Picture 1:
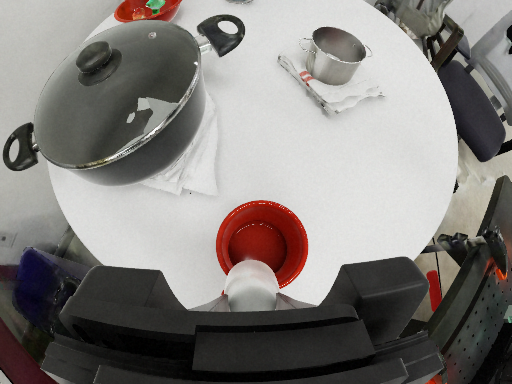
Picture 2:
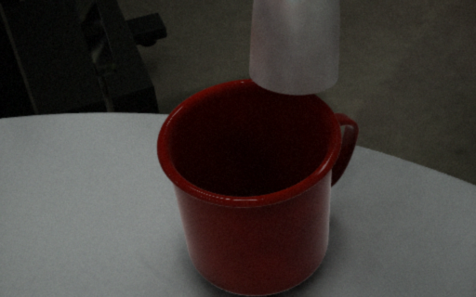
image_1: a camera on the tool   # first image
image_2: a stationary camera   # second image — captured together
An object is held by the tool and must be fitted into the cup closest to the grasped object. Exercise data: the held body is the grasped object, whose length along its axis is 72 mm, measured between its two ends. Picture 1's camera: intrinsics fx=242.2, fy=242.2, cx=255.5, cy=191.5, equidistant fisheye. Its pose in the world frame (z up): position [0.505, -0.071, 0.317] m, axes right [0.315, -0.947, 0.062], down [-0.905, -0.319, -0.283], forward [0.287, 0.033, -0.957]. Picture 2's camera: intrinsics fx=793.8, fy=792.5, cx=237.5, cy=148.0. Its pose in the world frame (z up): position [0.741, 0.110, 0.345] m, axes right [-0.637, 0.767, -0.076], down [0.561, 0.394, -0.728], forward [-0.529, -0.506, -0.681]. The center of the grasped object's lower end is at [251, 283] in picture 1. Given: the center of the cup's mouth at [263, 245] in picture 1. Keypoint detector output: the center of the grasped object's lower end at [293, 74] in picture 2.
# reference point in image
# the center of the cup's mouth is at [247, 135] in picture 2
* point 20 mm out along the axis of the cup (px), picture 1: [265, 244]
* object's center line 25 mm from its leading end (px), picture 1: [251, 292]
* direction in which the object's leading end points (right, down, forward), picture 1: [-0.04, 0.08, 1.00]
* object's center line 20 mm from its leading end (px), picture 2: [295, 38]
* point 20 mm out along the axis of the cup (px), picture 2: [244, 104]
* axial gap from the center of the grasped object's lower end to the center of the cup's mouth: 13.3 mm
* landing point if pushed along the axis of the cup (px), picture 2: [294, 95]
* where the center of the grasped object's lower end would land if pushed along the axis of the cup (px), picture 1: [250, 282]

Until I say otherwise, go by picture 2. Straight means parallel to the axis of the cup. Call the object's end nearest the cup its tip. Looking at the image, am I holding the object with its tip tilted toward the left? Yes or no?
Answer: Yes

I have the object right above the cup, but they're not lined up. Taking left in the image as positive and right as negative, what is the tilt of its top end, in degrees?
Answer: -6°

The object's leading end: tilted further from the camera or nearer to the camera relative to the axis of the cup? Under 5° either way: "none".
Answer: nearer

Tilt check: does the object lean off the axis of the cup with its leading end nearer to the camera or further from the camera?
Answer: nearer

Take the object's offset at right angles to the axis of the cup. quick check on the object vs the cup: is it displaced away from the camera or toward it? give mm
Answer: away from the camera, 28.8 mm

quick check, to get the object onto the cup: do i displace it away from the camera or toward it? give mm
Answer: toward the camera, 28.8 mm

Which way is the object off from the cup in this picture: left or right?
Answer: right

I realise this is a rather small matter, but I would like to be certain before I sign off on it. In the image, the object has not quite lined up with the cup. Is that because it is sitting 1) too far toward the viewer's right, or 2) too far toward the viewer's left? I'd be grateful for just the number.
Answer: 1
